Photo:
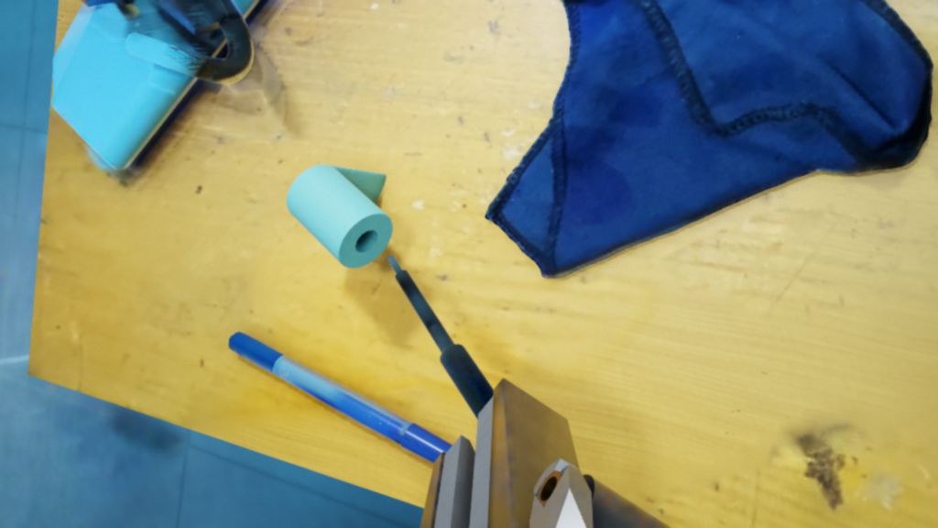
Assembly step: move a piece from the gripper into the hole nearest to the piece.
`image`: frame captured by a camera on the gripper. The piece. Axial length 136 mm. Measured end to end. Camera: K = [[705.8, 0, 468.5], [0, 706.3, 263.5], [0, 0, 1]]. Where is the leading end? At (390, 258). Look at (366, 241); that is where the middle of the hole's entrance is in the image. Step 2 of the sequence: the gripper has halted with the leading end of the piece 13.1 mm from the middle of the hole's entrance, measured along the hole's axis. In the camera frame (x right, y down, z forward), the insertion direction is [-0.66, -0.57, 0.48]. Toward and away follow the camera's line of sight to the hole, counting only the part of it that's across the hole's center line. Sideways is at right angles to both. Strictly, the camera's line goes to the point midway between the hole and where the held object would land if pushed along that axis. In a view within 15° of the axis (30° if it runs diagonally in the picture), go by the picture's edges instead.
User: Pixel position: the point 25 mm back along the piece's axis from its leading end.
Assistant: (422, 306)
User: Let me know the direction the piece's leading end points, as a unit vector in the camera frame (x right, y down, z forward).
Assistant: [-0.47, -0.61, 0.64]
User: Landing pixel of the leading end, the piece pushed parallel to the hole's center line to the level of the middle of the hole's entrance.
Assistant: (367, 237)
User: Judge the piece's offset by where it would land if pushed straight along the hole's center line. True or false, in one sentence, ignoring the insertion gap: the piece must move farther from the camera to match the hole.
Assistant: True, it must move farther from the camera.
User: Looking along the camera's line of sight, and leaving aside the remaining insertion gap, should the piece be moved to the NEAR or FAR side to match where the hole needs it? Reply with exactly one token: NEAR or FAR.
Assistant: FAR
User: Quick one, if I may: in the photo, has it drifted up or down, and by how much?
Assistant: Up, 1.5 mm
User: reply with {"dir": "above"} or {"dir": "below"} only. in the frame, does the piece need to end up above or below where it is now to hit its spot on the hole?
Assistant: {"dir": "below"}
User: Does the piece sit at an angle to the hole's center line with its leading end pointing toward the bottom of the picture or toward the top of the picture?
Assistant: Up
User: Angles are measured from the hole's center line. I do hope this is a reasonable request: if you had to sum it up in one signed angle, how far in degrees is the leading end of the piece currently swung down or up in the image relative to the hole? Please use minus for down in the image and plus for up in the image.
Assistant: +10°
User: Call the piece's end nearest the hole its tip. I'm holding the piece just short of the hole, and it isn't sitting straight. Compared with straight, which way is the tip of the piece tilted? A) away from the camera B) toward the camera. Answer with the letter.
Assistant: A
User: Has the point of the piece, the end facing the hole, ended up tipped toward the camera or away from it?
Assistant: Away from it
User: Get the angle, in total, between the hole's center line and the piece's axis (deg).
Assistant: 14°
